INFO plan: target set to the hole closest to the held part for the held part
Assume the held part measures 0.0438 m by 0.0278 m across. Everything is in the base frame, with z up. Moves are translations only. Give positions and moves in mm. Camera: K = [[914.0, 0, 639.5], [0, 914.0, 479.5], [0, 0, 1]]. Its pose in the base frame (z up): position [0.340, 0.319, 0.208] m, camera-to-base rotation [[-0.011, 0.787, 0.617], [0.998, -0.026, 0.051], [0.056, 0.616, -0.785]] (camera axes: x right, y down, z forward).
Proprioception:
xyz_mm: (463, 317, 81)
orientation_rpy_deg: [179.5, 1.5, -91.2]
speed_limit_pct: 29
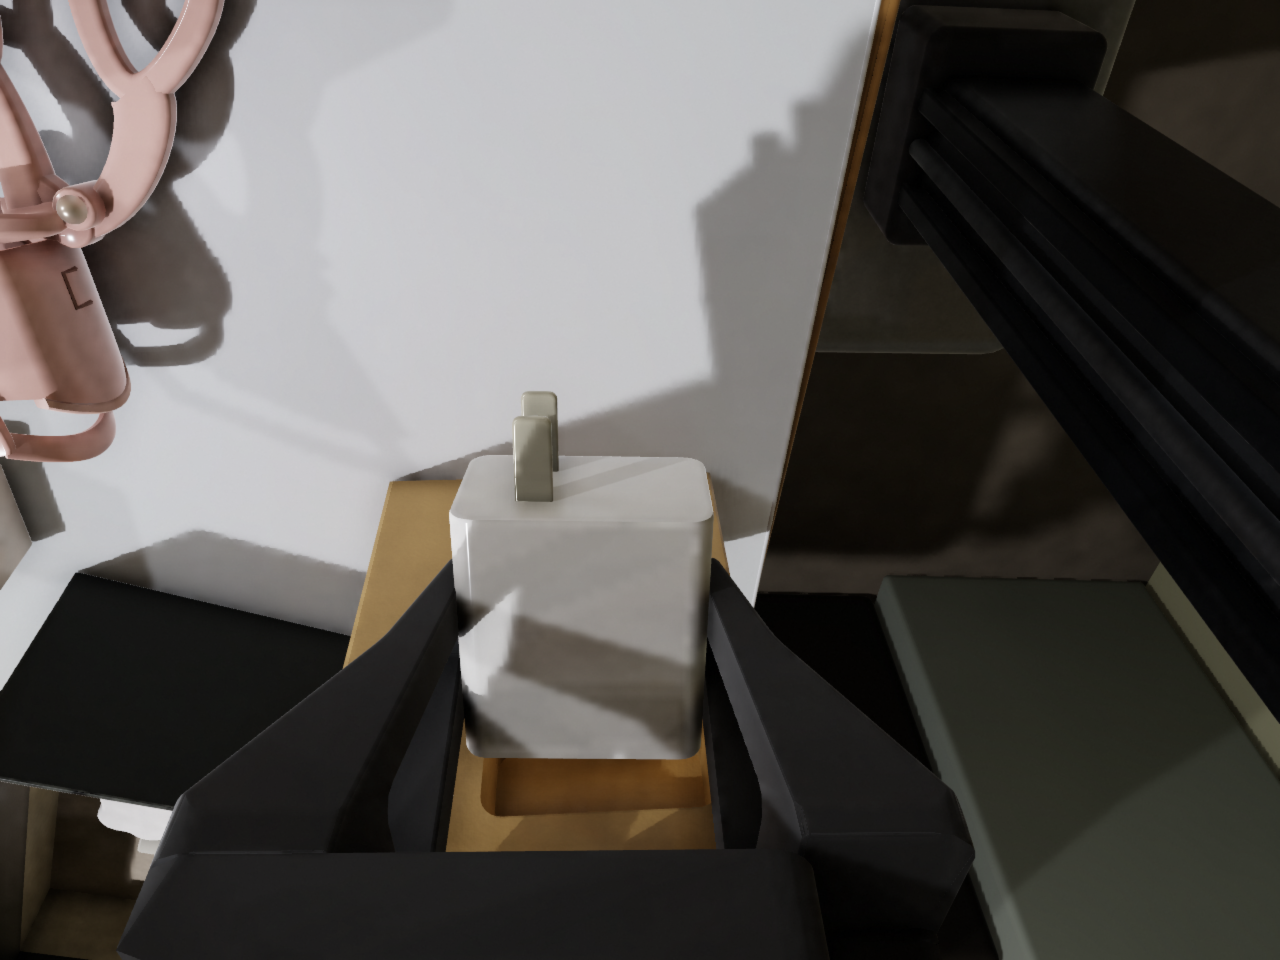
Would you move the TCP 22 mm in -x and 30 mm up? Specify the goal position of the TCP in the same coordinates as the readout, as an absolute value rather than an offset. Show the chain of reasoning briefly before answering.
Now at (463, 317, 81)
Move by (-22, 0, 30)
x: 463 - 22 = 441
y: 317 + 0 = 317
z: 81 + 30 = 111
So: (441, 317, 111)
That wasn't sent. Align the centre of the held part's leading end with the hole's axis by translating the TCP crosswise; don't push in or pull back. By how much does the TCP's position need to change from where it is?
(0, 2, -2)
